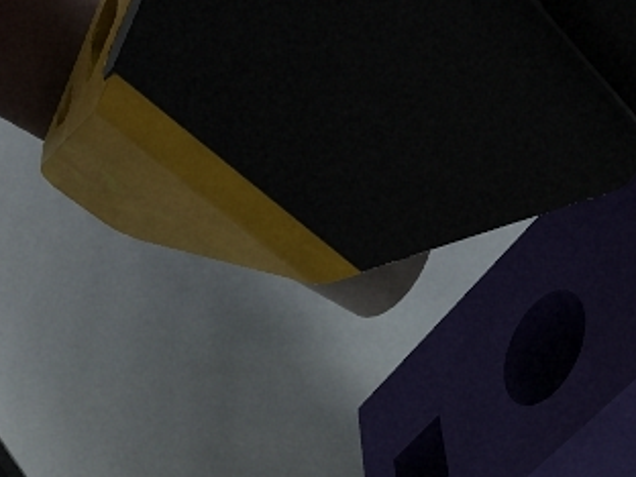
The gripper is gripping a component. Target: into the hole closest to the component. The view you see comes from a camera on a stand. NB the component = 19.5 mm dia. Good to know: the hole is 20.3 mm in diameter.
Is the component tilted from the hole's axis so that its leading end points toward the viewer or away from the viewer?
Away

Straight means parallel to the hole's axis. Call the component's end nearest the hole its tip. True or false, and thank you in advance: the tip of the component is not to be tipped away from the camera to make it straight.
True

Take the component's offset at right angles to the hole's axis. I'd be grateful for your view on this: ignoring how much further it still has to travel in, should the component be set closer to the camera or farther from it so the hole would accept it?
farther

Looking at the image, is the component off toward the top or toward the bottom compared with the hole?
It's off toward the top of the image.

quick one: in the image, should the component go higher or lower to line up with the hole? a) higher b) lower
b

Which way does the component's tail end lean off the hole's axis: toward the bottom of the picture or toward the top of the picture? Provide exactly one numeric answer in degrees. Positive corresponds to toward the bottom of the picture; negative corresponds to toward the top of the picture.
-5
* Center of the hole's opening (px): (543, 347)
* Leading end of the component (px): (393, 261)
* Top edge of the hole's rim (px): (570, 290)
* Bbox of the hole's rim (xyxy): [504, 289, 585, 405]
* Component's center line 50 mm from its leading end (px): (99, 85)
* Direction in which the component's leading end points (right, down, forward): [0.73, 0.40, 0.56]
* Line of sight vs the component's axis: 61 degrees
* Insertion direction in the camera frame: [0.79, 0.34, 0.51]
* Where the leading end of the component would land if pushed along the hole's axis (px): (551, 336)
